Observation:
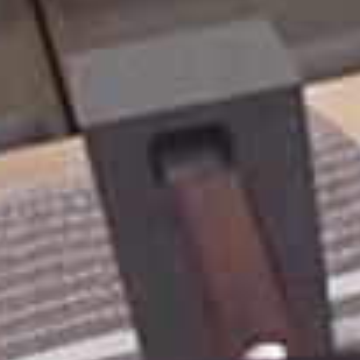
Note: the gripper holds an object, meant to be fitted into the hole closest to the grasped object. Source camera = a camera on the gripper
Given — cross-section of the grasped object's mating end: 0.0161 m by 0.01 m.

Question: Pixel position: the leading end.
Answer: [208, 196]

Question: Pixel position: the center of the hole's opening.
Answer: [192, 152]

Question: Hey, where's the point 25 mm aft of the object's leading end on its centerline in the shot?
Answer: [230, 262]

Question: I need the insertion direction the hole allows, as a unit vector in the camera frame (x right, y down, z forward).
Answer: [-0.26, -0.61, 0.75]

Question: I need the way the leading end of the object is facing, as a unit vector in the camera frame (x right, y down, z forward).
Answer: [-0.25, -0.62, 0.74]

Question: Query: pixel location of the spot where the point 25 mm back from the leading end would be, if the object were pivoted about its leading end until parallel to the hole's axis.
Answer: [231, 261]

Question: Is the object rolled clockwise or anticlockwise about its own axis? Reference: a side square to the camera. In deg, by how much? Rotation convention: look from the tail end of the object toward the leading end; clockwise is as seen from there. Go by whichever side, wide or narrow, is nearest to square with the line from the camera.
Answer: 6.0° clockwise

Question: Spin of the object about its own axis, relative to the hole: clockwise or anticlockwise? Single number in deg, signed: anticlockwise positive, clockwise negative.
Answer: 0.6

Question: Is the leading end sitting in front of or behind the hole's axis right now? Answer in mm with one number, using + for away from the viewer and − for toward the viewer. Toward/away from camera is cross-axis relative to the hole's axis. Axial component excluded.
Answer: -4

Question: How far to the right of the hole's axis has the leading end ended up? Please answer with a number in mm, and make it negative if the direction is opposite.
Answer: 0

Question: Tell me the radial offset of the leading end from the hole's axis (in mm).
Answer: 4
